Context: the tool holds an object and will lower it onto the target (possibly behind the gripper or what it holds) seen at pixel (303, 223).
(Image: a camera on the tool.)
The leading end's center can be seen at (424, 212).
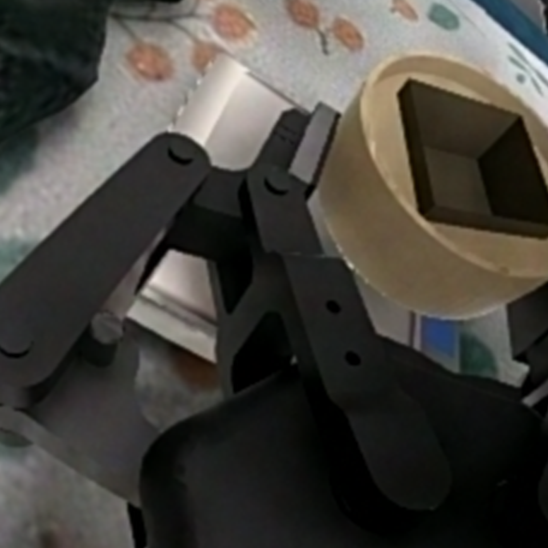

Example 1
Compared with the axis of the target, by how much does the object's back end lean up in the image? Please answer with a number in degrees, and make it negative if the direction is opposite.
+6
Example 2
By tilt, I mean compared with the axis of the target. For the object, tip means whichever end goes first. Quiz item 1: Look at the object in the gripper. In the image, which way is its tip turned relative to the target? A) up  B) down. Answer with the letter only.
B
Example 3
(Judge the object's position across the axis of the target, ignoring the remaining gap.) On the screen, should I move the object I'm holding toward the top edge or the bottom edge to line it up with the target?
top
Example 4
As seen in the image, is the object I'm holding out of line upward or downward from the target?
downward
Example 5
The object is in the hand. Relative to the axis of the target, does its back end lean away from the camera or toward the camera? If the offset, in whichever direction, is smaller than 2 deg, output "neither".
Toward
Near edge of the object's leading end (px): (355, 276)
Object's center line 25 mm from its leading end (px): (477, 160)
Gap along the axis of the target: 39 mm
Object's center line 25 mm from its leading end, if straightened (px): (489, 164)
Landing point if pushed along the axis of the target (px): (343, 269)
